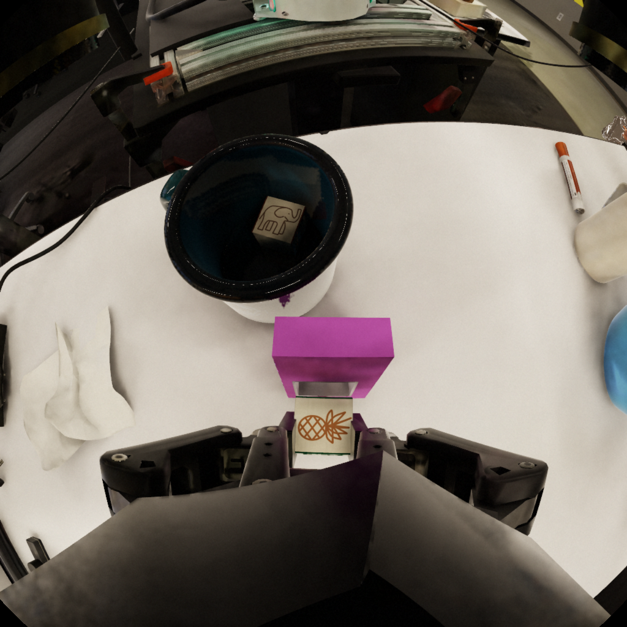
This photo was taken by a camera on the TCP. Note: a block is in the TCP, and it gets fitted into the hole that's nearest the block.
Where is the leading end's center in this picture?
[324, 402]

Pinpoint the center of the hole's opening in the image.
[324, 389]

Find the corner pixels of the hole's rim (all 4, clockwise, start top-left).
[294, 382], [355, 382], [348, 395], [298, 395]

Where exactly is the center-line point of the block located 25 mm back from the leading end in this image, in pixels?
[322, 446]

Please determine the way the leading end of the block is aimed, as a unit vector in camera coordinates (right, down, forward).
[0.04, -0.88, 0.48]

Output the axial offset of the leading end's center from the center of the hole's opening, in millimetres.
10.4 mm

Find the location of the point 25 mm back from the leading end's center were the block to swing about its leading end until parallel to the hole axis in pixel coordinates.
[324, 446]

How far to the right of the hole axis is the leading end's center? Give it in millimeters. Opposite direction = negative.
0.0

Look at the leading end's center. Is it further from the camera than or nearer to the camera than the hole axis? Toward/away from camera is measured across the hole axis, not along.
Nearer

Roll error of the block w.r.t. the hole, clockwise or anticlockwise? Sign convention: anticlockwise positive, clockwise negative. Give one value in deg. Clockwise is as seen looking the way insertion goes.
2.3

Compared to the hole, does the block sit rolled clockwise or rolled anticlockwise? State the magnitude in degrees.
Anticlockwise, 2.3°

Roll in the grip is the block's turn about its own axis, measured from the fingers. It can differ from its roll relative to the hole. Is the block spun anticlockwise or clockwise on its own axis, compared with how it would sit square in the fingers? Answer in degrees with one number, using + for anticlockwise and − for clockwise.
1.1

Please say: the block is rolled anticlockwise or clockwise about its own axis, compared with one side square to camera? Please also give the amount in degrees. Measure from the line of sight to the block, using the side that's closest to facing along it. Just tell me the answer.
Anticlockwise, 0.9°
